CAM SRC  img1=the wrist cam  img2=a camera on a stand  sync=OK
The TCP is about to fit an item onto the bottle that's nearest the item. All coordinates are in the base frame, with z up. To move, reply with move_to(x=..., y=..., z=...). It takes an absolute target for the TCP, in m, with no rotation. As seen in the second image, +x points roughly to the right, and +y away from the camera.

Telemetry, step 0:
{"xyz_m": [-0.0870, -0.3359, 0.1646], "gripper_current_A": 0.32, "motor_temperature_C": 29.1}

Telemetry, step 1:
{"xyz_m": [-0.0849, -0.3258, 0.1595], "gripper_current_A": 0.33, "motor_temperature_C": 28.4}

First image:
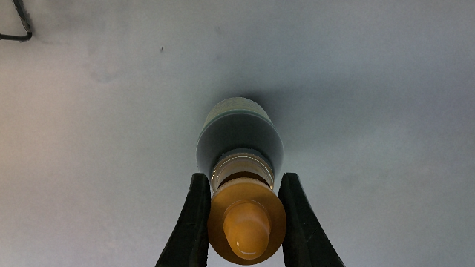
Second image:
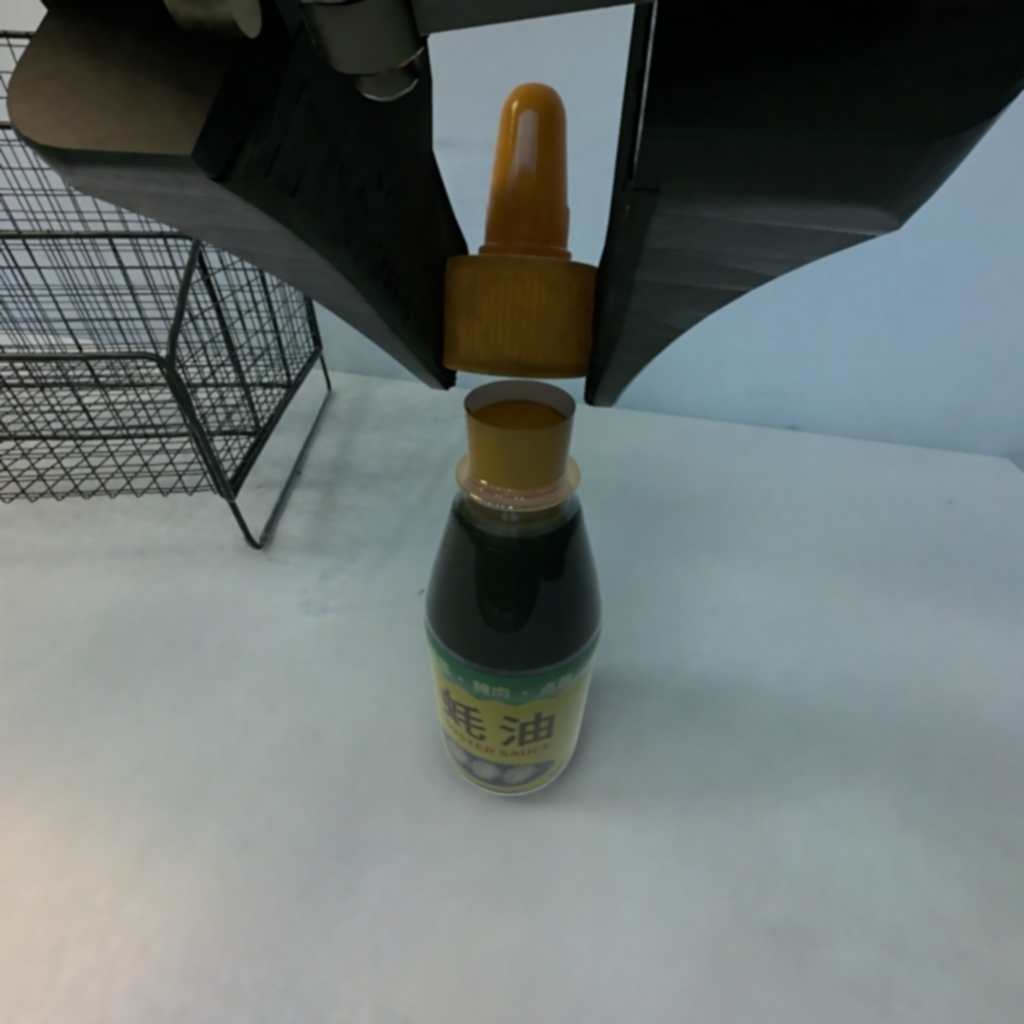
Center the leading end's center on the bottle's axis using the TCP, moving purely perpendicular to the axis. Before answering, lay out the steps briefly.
Now at [-0.0849, -0.3258, 0.1595]
Move by [0.0008, 0.0031, 0.0000]
x: -0.0849 + 0.0008 = -0.0841
y: -0.3258 + 0.0031 = -0.3227
z: 0.1595 + 0.0000 = 0.1595
Answer: move_to(x=-0.0841, y=-0.3227, z=0.1595)
